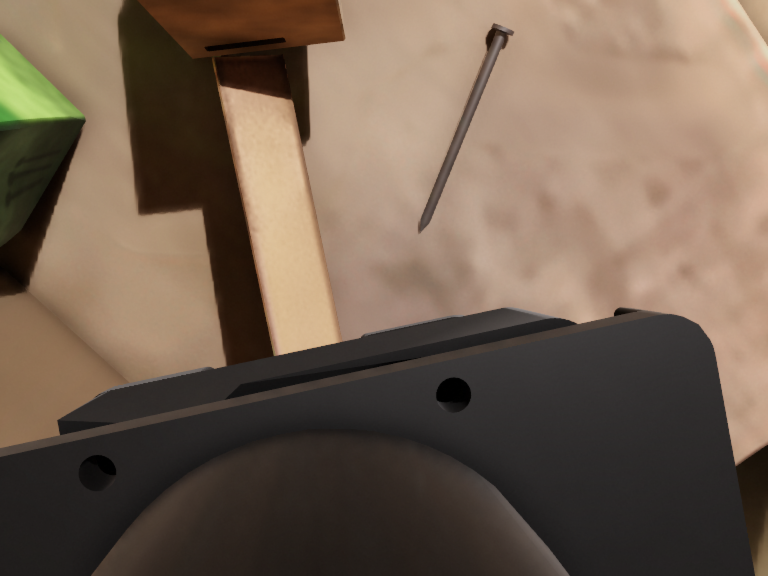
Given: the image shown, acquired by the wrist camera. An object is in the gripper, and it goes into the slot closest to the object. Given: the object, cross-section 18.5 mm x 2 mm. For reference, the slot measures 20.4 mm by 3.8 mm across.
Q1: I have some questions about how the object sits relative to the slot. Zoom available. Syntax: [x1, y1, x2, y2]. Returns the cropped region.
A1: [60, 0, 380, 320]
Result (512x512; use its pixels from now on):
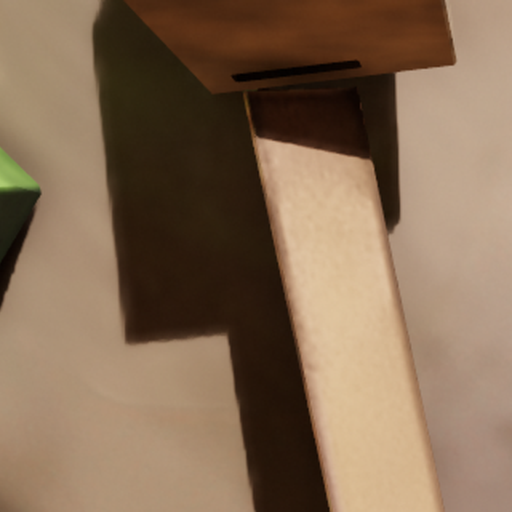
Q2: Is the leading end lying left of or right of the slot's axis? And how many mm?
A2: 0 mm
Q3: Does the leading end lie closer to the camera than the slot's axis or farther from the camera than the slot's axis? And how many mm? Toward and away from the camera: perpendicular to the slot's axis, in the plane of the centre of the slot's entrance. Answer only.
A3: 0 mm
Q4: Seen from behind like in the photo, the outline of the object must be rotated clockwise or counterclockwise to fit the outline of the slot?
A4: counterclockwise
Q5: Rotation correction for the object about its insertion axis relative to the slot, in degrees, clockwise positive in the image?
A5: -28.8
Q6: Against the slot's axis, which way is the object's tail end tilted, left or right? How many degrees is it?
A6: Right, 4.9 deg
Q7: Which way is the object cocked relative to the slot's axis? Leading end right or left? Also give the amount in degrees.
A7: Left, 4.9 deg
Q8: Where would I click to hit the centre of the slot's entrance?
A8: (296, 71)
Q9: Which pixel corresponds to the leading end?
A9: (301, 90)
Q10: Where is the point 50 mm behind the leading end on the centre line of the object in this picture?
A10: (365, 400)
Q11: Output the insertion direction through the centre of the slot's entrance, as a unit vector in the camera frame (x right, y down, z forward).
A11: [-0.11, -0.99, -0.03]
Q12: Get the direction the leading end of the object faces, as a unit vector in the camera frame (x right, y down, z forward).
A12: [-0.20, -0.98, -0.02]
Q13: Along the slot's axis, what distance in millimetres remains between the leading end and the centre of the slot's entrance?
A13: 3 mm
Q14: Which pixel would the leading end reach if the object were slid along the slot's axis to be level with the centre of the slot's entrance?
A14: (298, 71)
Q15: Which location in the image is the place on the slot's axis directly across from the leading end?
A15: (298, 90)
